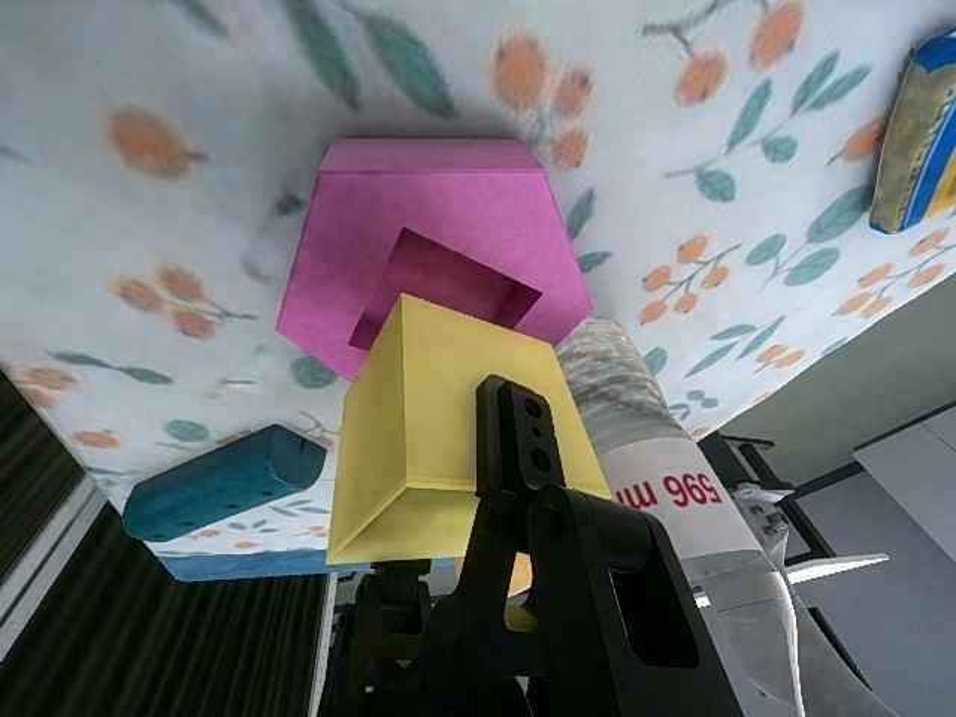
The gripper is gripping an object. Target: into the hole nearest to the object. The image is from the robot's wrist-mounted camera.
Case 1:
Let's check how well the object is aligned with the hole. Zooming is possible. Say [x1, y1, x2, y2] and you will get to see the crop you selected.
[290, 100, 760, 570]
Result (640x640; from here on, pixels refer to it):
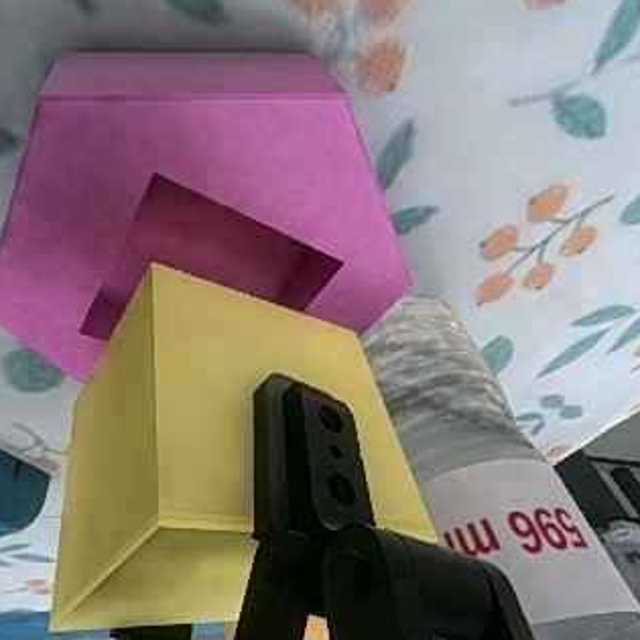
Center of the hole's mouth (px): (209, 298)
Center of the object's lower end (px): (211, 369)
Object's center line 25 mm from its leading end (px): (219, 433)
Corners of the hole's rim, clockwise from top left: (154, 170), (345, 263), (243, 381), (78, 333)
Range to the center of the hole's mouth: 17.0 cm
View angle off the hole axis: 40°
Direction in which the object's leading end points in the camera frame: [-0.15, -0.76, 0.63]
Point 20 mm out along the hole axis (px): (213, 337)
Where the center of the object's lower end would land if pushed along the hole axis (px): (206, 317)
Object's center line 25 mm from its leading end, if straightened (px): (218, 431)
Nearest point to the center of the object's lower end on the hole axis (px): (214, 350)

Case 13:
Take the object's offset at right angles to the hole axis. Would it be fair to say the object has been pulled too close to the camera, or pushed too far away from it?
pushed

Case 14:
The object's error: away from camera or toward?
Away from the camera.

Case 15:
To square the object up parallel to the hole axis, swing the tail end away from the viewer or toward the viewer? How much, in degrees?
3° toward

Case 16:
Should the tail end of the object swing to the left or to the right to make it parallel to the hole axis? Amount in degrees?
1° left

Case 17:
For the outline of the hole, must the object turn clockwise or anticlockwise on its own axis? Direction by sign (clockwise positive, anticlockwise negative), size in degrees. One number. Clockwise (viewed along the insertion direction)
0
